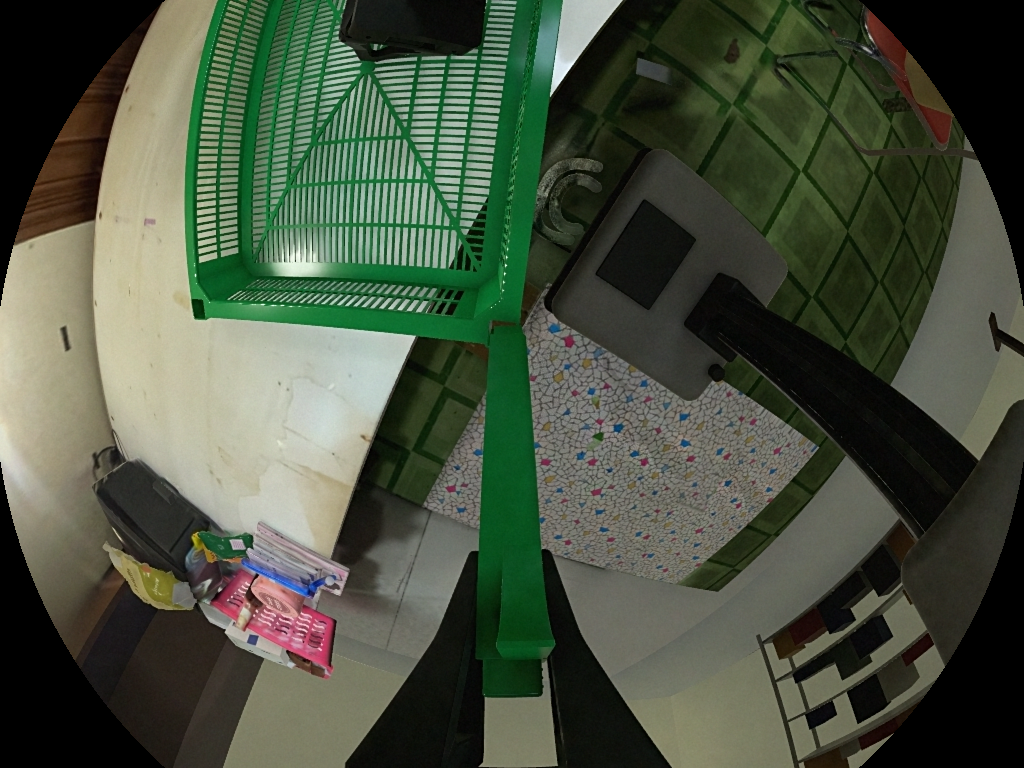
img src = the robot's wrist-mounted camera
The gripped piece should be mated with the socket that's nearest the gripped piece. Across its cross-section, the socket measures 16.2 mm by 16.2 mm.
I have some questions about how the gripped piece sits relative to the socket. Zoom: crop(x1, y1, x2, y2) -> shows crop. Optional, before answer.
crop(450, 300, 550, 400)
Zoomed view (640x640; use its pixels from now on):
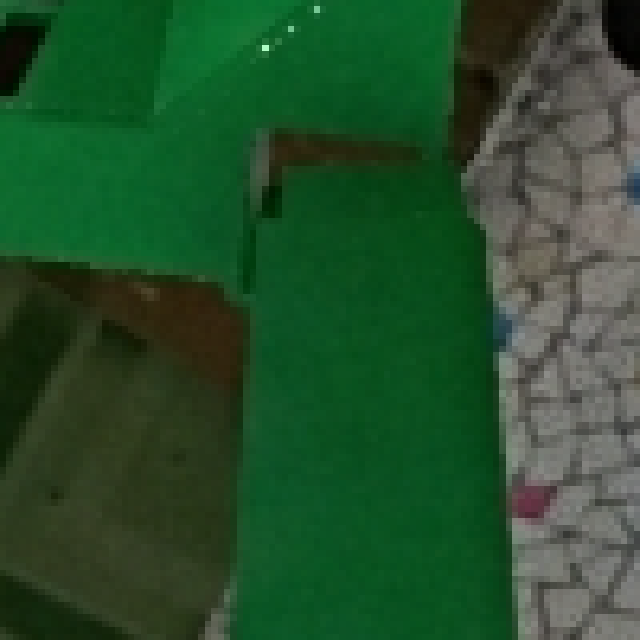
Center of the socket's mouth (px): (333, 223)
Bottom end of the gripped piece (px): (374, 237)
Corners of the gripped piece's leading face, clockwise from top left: (282, 165), (461, 160), (463, 306), (292, 312)
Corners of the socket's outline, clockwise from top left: (253, 127), (433, 149), (411, 317), (236, 294)
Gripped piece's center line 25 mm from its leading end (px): (376, 408)
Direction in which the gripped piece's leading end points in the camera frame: [-0.01, -0.65, 0.76]
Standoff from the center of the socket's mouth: 3.1 mm
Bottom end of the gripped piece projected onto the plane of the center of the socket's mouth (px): (376, 226)
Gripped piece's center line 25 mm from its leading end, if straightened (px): (357, 342)
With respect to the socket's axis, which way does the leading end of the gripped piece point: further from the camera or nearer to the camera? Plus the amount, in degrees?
Nearer, 13.0°
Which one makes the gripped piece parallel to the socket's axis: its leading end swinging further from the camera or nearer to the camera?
Further
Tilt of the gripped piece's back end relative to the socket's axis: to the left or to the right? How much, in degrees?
Right, 5.7°
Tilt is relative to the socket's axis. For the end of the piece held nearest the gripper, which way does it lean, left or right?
right
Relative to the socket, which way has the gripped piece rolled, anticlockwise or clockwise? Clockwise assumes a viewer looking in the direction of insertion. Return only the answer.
Anticlockwise
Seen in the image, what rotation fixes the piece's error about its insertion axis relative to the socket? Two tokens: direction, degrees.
clockwise 8.3
